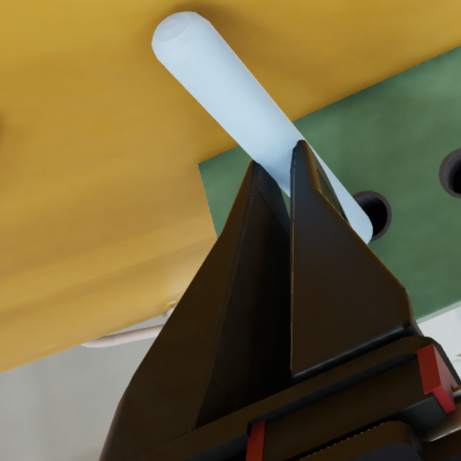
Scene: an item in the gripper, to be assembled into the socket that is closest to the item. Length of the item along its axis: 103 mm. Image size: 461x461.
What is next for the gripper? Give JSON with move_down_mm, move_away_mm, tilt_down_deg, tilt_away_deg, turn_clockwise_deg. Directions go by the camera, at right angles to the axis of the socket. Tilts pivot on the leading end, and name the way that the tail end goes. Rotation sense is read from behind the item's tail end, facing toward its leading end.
{"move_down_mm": -6.8, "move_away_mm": 0.4, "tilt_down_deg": 17, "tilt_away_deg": -15, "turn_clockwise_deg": 0}
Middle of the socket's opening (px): [366, 216]
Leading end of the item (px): [356, 235]
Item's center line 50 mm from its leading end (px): [284, 154]
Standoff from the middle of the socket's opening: 0.0054 m
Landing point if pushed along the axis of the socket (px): [360, 236]
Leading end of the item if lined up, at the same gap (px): [361, 214]
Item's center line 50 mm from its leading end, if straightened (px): [301, 220]
